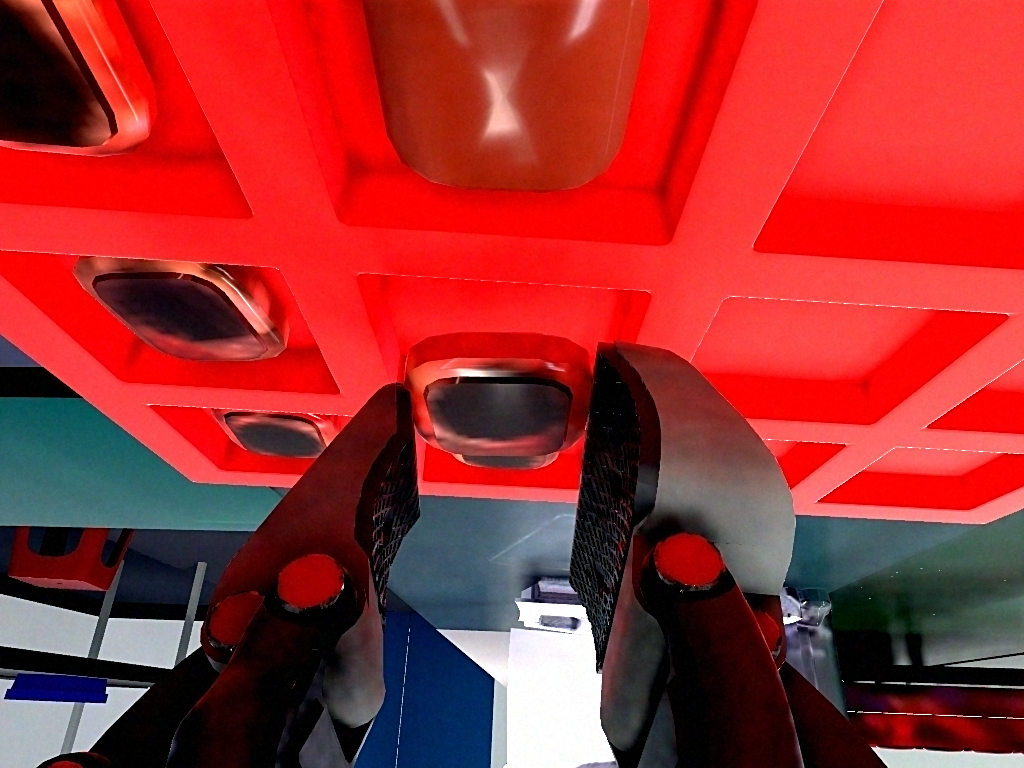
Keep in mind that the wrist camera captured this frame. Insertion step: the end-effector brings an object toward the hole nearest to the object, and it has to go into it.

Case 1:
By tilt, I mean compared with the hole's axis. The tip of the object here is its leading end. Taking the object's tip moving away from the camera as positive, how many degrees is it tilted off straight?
2°
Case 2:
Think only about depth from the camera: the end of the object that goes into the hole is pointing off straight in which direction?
Away from the camera
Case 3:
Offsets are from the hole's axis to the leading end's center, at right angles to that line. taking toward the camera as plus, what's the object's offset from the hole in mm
+9 mm
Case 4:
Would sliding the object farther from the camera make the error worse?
No
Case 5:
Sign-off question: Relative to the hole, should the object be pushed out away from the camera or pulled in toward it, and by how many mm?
Out away from the camera, 9 mm
